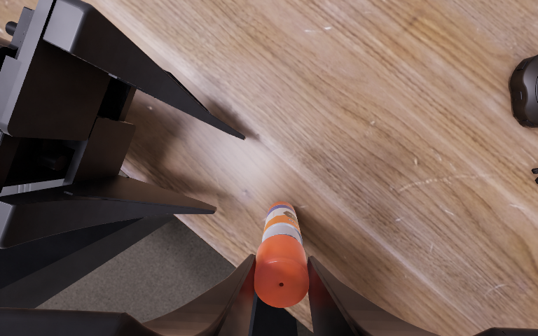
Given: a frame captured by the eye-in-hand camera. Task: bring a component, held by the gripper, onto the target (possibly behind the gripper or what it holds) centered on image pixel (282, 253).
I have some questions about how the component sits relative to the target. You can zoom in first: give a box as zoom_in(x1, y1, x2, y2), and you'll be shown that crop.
zoom_in(230, 200, 340, 310)
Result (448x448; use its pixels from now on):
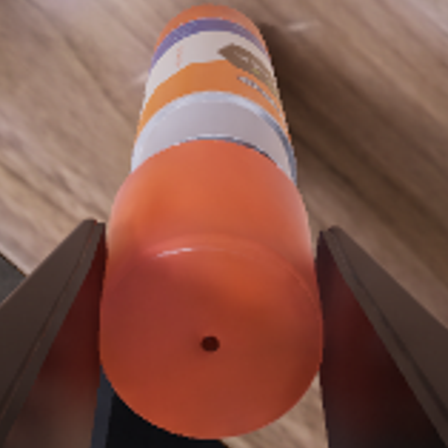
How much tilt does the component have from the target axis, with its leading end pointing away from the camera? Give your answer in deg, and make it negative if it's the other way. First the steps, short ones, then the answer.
Leading end at (208, 231)
20 mm back along its center line: (209, 319)
If it were straight, that would be at (209, 298)
The difference has a component of 22.1 px farther from the camera
At about 8.22 px/mm, that's 22.1 / 8.22 = 2.7 mm
Its rear end leans asin(2.7 / 20) = 8° that way, so its leading end points closer to the camera
So: -8
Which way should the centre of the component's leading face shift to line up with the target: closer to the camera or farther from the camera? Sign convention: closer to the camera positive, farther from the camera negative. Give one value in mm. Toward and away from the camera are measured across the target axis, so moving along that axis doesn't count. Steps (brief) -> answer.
Leading end at (208, 231), target at (214, 218)
Gap along the axis ≈ 9.3 mm
Pushed straight on, it lands at (208, 206)
Its miss has a component of 12.4 px closer to the camera
Scale that way ≈ 6.76 px/mm
Offset = 12.4 / 6.76 = 1.8 mm
So: -1.8
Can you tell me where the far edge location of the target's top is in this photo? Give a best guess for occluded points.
(215, 301)
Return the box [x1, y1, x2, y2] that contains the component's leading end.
[109, 139, 308, 320]
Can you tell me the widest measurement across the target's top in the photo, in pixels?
171
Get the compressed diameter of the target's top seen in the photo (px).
164
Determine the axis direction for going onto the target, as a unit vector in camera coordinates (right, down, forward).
[0.04, -0.07, 1.00]
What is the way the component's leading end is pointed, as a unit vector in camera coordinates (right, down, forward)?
[0.04, -0.20, 0.98]
